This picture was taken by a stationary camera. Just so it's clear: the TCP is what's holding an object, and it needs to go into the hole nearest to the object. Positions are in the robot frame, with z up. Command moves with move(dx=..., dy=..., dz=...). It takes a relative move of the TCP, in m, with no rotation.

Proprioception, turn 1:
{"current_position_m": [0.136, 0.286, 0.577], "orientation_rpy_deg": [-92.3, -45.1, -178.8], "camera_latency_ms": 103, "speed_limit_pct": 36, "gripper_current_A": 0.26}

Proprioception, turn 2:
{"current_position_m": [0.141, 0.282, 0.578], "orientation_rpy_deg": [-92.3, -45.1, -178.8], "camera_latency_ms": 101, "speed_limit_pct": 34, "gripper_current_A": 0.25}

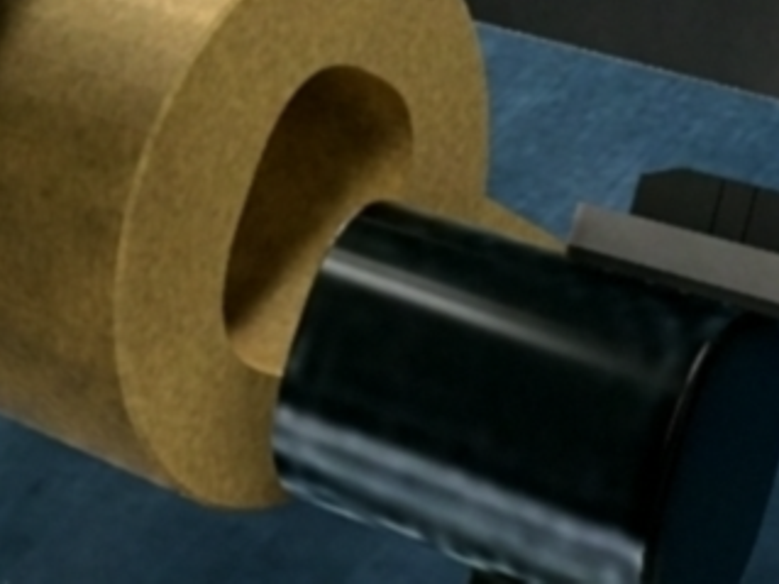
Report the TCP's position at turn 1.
[0.136, 0.286, 0.577]

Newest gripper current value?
0.25 A
